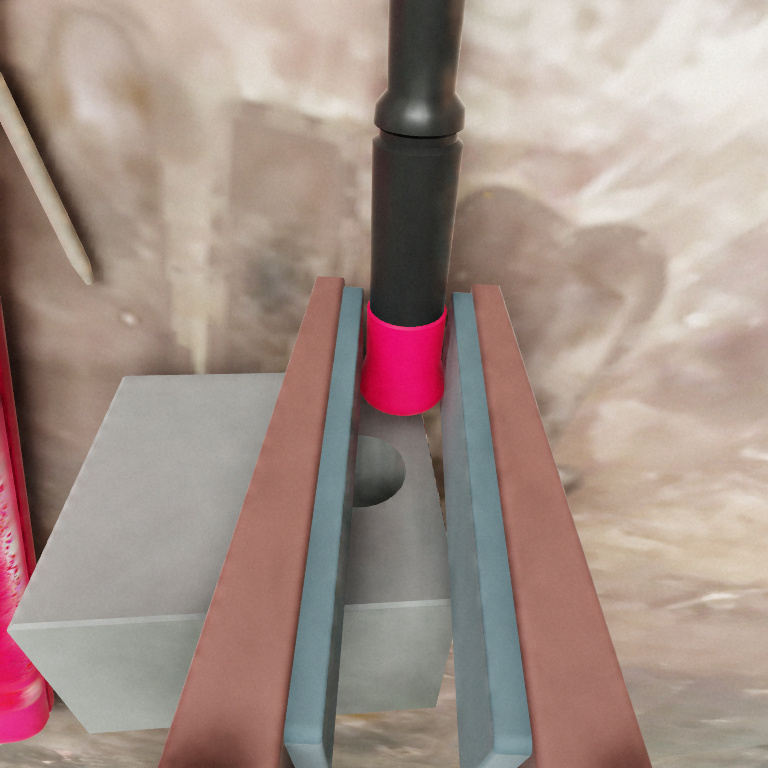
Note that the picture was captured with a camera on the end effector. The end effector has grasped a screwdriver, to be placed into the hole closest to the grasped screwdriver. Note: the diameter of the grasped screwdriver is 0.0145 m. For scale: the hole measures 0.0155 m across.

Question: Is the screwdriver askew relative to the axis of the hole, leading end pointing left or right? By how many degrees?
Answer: 1 degree right
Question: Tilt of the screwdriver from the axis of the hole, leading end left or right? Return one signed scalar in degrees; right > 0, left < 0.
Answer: 1
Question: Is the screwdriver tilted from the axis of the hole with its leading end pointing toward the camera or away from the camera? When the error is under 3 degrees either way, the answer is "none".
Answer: none
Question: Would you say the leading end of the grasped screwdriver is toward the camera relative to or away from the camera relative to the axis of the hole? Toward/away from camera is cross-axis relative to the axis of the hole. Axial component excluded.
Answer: Away
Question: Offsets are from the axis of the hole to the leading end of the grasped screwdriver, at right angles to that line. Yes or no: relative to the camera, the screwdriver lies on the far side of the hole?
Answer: Yes
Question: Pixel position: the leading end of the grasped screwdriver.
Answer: [401, 388]
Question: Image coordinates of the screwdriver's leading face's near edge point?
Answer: [401, 418]
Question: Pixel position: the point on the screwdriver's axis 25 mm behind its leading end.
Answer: [410, 248]
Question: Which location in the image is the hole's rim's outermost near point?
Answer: [354, 507]
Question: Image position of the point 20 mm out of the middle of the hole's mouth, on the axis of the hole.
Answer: [359, 371]
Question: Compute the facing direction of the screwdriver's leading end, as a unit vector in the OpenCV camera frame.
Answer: [-0.03, 0.77, 0.64]
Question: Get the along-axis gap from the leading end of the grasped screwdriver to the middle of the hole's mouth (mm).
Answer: 9
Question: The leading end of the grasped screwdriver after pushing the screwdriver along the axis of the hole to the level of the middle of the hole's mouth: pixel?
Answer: [398, 428]
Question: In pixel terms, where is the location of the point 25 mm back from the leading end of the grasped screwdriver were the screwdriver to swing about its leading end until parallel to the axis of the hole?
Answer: [412, 247]
